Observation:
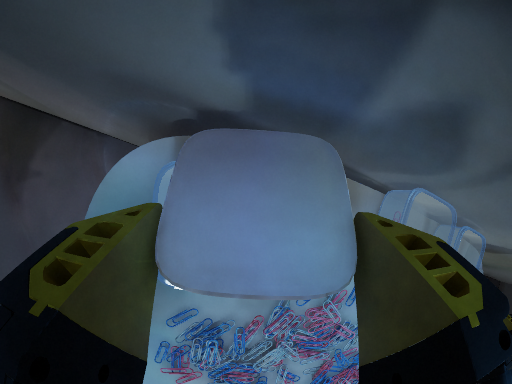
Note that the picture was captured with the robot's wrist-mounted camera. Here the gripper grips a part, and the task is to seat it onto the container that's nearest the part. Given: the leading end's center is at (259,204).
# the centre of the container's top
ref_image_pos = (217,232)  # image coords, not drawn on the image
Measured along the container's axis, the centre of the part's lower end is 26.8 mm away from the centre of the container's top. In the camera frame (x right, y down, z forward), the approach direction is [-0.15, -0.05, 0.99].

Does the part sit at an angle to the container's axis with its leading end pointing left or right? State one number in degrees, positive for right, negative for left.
4.6
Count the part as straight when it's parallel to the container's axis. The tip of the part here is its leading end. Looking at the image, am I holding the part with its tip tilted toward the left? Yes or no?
No
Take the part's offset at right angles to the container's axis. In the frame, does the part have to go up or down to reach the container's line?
It has to go down in the frame.
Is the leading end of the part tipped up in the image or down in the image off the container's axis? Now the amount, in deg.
Down, 34.3 deg
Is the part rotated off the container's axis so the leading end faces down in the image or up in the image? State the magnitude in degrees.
Down, 34.3 deg
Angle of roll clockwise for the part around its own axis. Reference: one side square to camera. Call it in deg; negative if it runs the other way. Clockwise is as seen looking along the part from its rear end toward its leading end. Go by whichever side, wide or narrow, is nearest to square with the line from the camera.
-3.9
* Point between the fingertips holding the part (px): (258,217)
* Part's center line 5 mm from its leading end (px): (259,198)
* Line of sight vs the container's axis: 12.7 deg
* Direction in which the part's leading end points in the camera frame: [-0.05, 0.52, 0.85]
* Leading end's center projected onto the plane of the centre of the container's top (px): (251,199)
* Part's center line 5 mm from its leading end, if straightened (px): (261,205)
